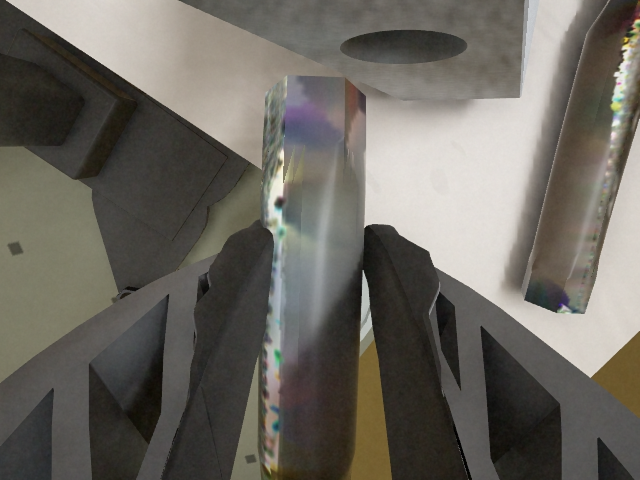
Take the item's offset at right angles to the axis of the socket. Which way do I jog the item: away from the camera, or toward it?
away

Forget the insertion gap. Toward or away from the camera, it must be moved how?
Away from the camera

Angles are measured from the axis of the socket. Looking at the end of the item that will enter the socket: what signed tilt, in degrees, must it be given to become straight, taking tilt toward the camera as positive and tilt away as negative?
11.7°

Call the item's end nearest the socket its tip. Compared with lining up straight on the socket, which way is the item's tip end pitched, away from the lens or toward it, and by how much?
Away from the lens, 11.7°

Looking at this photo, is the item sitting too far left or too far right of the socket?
It's sitting too far left.

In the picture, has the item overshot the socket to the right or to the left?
It has overshot to the left.

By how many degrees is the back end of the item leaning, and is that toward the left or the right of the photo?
1.8°, toward the right.
